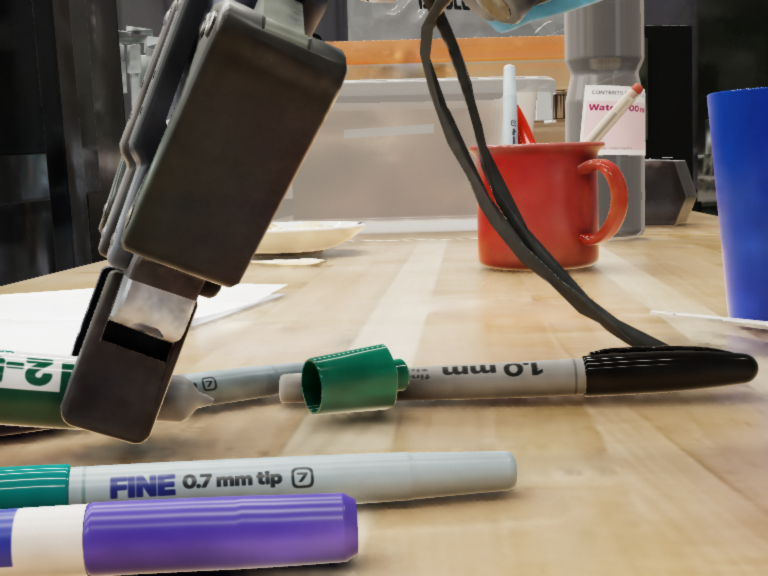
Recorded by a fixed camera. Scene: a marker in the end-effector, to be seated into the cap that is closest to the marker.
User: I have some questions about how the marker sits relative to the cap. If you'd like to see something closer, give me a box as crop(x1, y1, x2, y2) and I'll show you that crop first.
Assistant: crop(130, 260, 380, 510)
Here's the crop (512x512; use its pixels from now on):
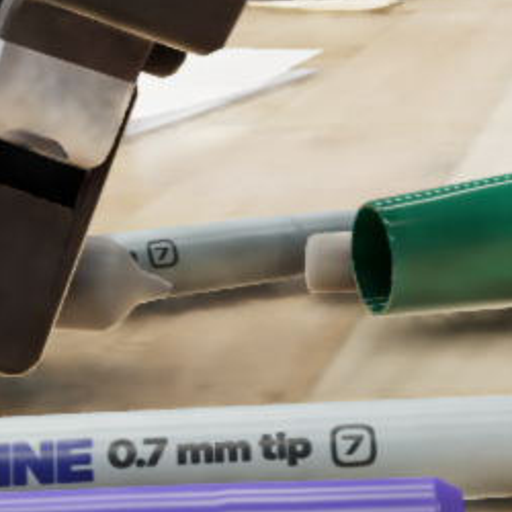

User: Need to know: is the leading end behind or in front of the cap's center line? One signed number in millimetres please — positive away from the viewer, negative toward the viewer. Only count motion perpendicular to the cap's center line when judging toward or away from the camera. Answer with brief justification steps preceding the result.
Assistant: Leading end at (171, 289), cap at (372, 259)
Gap along the axis ≈ 29.1 mm
Pushed straight in, it lands at (386, 264)
Its miss has a component of 13.2 px toward the viewer
Scale that way ≈ 2.8 px/mm
Offset = 13.2 / 2.8 = 4.7 mm
Answer: -4.7

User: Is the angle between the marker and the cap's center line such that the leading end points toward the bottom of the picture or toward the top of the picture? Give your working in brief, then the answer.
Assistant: Leading end at (171, 289)
10 mm back along its center line: (90, 282)
If it were straight, that would be at (92, 297)
The difference has a component of 15.8 px toward the top of the picture
At about 8.13 px/mm, that's 15.8 / 8.13 = 1.9 mm
Its tail end leans asin(1.9 / 10) = 11° that way, so its leading end points toward the bottom of the picture
Answer: down

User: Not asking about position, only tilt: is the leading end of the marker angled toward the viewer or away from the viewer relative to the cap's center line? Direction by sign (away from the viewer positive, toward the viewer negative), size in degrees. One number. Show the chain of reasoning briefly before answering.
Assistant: If it were straight, the marker would be seen about 74° from end-on
It's seen about 80° from end-on
Its tail end leans 80 - 74 = 6° away from the viewer, so its leading end points toward the viewer
Answer: -6

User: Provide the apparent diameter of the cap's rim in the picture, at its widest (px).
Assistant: 106 px

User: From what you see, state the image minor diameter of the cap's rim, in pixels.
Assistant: 39 px

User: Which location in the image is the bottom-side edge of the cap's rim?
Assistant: (377, 312)

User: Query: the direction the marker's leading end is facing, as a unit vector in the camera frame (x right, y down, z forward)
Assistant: [0.94, 0.12, 0.31]
